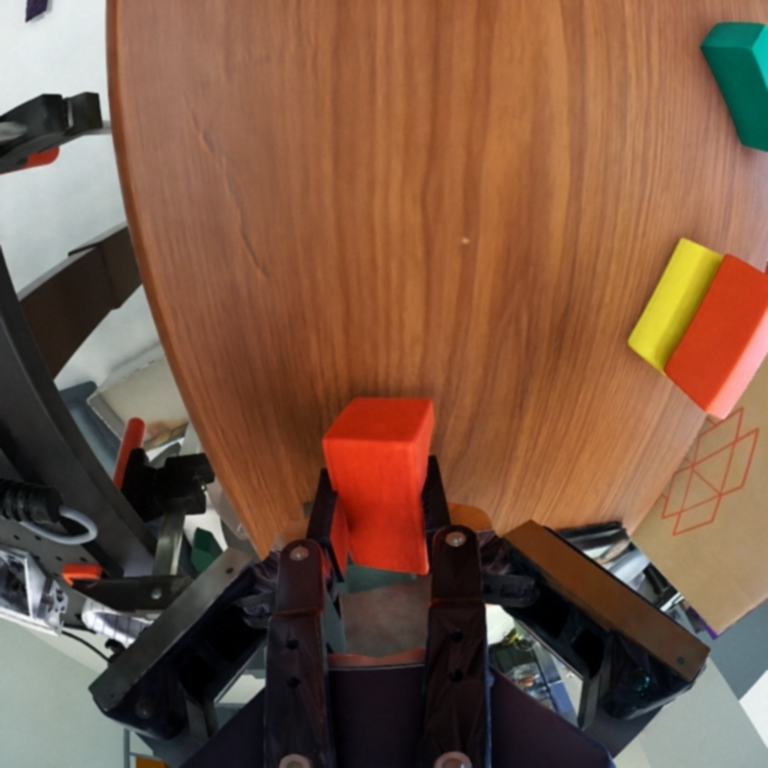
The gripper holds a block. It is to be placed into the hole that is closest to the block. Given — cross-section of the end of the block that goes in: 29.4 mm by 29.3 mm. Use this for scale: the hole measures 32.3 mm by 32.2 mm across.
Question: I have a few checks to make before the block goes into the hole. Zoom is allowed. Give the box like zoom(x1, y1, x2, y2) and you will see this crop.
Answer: zoom(250, 310, 570, 630)
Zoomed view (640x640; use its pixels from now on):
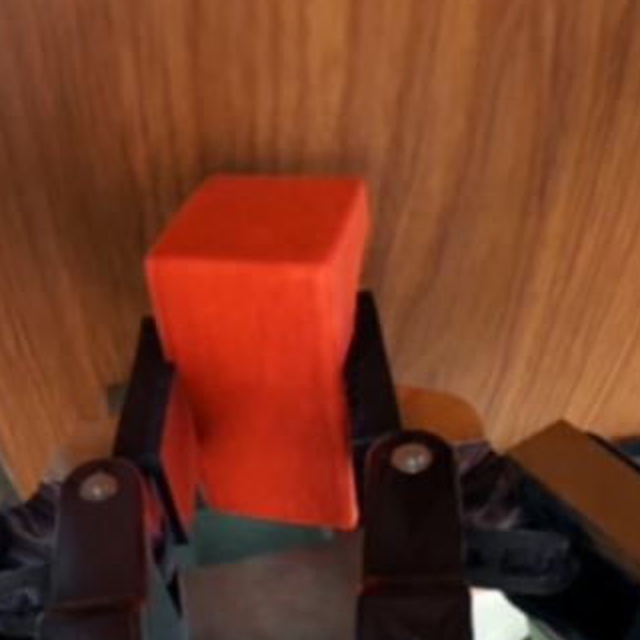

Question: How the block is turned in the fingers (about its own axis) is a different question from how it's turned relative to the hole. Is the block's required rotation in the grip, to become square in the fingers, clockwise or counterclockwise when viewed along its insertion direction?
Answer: Counterclockwise

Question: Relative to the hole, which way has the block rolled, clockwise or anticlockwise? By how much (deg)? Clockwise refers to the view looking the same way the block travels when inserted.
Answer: 27° clockwise

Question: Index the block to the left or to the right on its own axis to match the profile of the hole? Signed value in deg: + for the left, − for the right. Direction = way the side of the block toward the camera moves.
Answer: -27

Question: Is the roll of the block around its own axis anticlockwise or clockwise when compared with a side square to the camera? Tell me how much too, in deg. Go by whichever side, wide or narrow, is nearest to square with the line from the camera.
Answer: 21° clockwise

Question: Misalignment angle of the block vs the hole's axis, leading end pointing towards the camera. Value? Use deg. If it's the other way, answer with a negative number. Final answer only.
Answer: 13

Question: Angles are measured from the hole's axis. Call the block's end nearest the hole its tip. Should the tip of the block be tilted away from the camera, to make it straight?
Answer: Yes

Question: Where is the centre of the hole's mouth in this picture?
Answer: (242, 488)

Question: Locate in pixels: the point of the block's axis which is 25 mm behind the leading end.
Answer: (284, 379)

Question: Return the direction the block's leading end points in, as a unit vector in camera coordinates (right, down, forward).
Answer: [0.12, 0.91, 0.40]

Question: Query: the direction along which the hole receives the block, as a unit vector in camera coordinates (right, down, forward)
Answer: [0.10, 0.80, 0.59]

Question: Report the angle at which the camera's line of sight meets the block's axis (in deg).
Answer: 42

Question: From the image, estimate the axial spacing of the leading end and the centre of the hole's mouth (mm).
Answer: 7.4

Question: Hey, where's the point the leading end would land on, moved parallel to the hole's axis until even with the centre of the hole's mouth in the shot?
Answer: (300, 485)

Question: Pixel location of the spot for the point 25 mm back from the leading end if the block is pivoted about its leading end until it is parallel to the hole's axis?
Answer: (287, 401)
